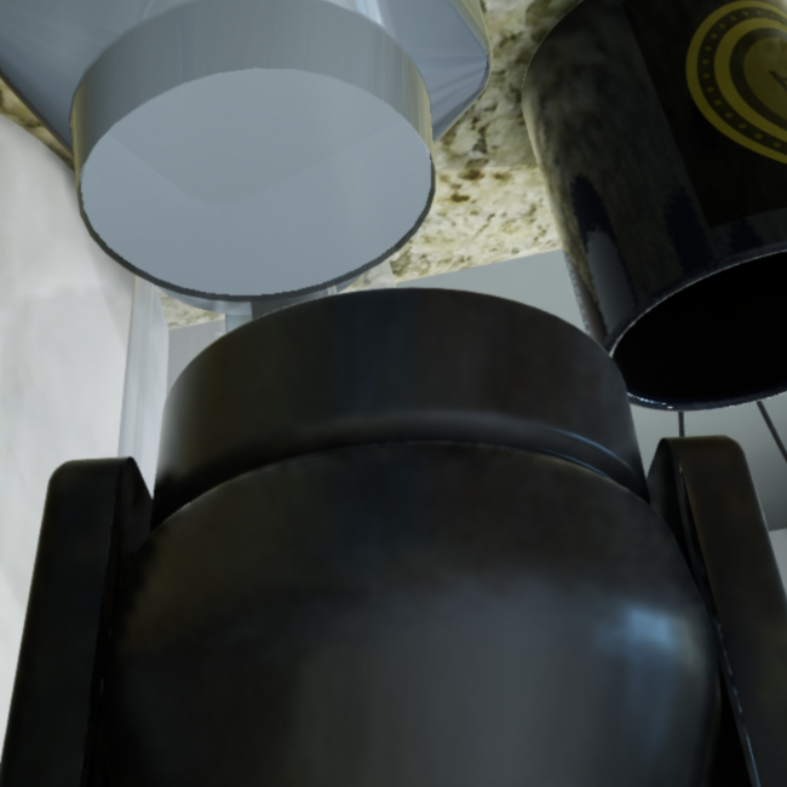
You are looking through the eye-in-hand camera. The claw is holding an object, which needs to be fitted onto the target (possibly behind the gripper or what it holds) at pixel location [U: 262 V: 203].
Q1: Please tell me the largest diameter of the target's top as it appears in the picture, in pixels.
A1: 360
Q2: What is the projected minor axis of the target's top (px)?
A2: 230
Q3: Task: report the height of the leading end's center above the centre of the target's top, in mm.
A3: 31.4
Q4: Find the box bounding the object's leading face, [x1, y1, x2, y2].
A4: [162, 283, 624, 526]
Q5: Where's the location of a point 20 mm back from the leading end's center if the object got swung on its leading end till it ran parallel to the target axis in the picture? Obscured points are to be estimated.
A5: [426, 618]
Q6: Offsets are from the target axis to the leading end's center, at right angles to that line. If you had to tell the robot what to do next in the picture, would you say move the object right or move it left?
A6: I'd say move it left.
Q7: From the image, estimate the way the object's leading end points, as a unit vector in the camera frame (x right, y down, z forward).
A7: [-0.05, -0.80, 0.60]
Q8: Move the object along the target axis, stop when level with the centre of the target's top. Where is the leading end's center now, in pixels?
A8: [357, 192]
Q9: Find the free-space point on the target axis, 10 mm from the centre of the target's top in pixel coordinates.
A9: [268, 271]
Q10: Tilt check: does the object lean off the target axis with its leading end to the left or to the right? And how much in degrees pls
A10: 5 degrees right
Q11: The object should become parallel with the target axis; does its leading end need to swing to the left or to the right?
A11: Left
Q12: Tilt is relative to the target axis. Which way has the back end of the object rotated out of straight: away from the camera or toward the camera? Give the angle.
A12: Toward the camera, 5°
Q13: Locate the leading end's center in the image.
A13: [395, 426]
